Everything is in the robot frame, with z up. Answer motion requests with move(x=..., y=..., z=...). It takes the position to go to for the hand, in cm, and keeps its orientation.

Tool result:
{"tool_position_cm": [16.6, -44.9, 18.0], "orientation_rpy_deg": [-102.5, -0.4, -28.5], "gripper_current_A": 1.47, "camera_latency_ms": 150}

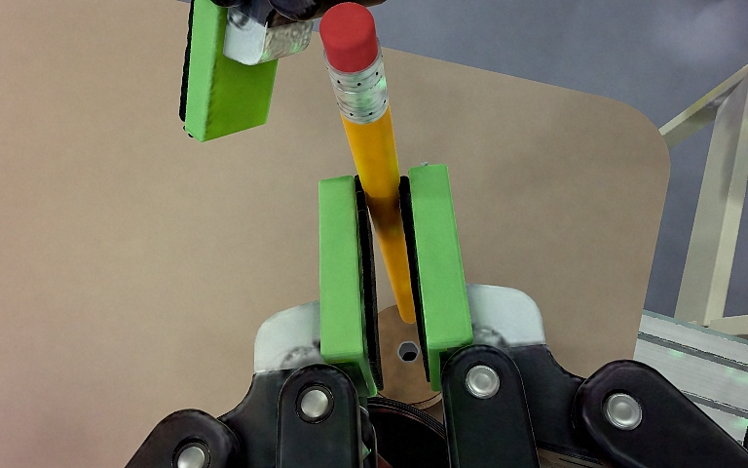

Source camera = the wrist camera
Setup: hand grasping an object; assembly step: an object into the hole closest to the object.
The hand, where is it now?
[16.6, -44.9, 18.0]
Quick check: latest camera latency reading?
150 ms
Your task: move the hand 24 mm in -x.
move(x=14.2, y=-44.9, z=18.0)
